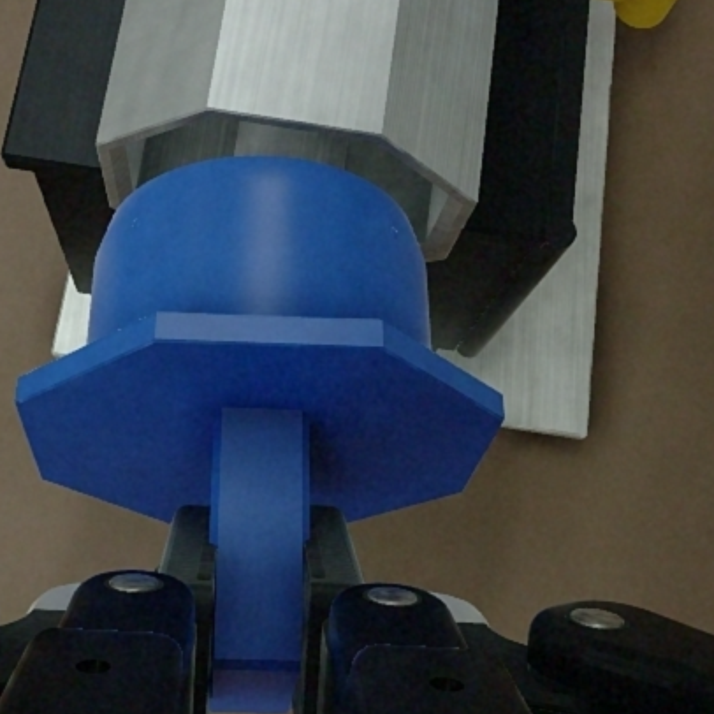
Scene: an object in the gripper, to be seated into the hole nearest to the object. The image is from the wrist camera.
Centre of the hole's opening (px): (281, 206)
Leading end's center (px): (260, 247)
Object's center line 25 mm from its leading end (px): (258, 398)
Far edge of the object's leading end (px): (253, 322)
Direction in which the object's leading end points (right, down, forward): [0.01, -0.88, 0.47]
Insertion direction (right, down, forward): [0.15, -0.95, 0.28]
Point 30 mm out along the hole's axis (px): (253, 385)
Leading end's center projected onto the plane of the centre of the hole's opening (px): (271, 181)
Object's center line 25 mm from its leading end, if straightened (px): (235, 408)
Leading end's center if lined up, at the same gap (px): (271, 270)

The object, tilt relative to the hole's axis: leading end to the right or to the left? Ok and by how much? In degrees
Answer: 7 degrees left

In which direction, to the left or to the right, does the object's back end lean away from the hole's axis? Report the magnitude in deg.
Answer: 7 degrees right

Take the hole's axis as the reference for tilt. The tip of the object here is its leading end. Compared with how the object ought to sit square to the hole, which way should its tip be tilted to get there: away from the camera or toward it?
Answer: Toward it

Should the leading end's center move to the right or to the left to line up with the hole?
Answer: Right

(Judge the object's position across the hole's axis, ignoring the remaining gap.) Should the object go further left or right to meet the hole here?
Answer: right

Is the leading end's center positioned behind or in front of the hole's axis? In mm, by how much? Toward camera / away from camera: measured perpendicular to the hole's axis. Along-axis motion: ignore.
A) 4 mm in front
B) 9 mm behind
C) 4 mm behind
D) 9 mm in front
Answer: D

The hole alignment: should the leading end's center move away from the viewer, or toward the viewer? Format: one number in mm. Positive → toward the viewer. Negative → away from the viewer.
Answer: -9
